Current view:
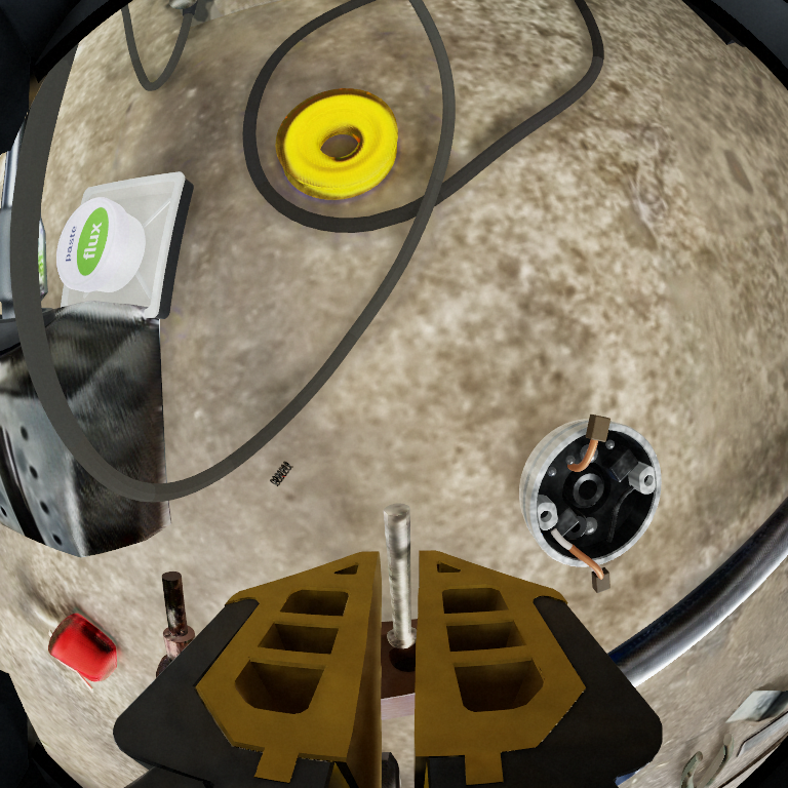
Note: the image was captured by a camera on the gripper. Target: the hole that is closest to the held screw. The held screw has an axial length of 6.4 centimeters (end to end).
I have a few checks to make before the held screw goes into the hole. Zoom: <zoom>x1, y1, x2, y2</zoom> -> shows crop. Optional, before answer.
<zoom>340, 590, 470, 720</zoom>
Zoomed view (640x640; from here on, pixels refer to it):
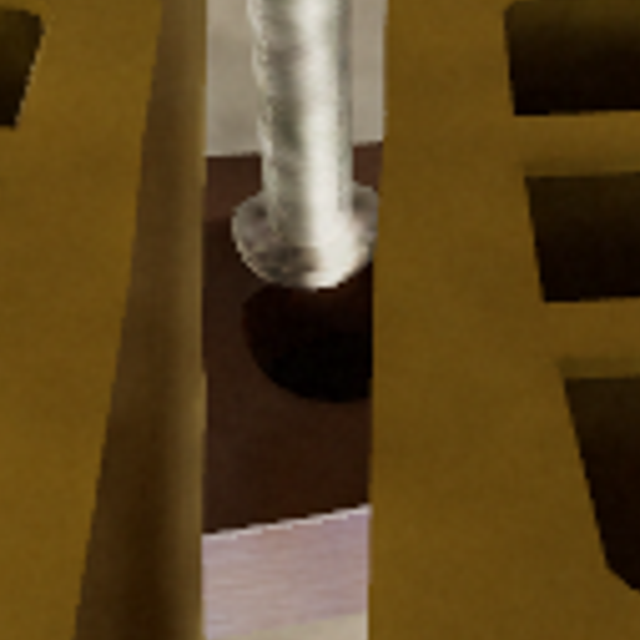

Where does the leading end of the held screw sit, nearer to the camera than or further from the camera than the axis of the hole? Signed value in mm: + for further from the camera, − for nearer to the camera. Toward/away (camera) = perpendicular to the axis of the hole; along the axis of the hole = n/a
5.4

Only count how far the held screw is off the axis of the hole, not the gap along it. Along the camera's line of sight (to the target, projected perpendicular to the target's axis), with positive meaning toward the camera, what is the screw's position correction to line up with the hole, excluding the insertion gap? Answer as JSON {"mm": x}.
{"mm": 5.4}

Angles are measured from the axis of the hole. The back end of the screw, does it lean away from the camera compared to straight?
Yes
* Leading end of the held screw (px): (312, 242)
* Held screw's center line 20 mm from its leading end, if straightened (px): (298, 116)
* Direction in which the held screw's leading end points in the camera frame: [0.04, 0.85, 0.52]
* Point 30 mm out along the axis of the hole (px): (328, 150)
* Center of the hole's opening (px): (342, 330)

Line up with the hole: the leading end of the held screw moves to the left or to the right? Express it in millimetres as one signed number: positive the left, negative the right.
-1.4
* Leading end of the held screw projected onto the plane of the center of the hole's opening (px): (314, 259)

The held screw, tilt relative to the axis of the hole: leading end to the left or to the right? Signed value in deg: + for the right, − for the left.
-1
